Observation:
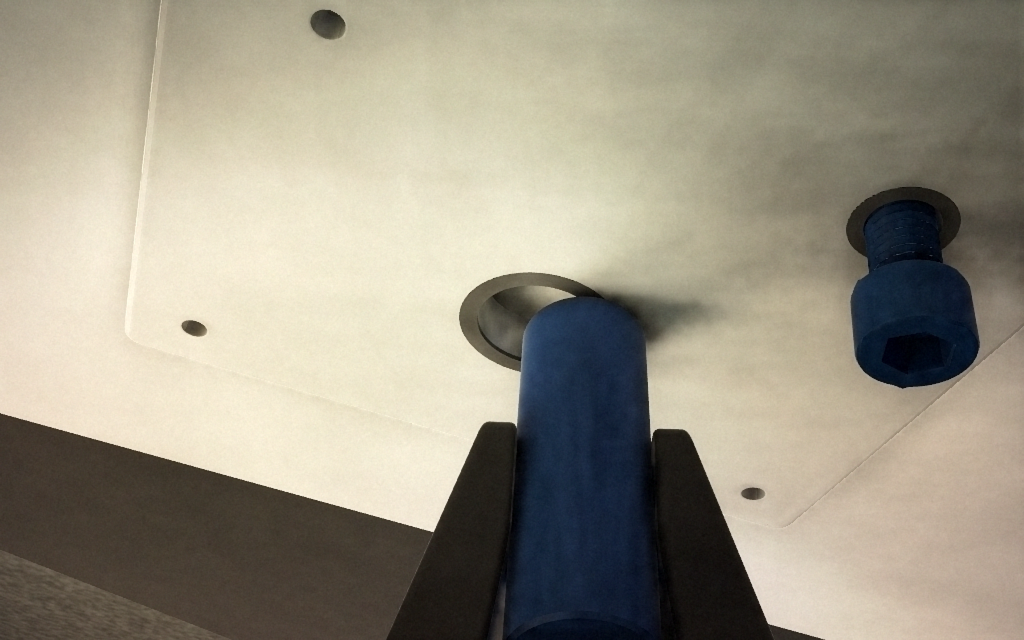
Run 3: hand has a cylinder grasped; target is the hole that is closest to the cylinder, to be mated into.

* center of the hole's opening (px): (539, 326)
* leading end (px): (584, 341)
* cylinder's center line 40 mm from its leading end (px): (582, 588)
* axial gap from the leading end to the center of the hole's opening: 3 mm
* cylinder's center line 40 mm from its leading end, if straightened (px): (554, 619)
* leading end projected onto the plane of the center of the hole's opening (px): (585, 326)

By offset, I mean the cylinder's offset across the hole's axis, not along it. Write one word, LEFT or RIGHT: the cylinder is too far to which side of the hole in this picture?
RIGHT

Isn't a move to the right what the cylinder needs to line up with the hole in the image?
No

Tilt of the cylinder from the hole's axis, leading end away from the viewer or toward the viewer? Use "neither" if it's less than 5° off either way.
away

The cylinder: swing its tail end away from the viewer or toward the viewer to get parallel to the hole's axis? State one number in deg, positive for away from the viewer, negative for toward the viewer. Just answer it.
10

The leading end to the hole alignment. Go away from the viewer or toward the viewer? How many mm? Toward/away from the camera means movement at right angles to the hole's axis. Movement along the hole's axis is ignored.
away, 1 mm

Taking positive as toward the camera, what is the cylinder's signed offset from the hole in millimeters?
+1 mm
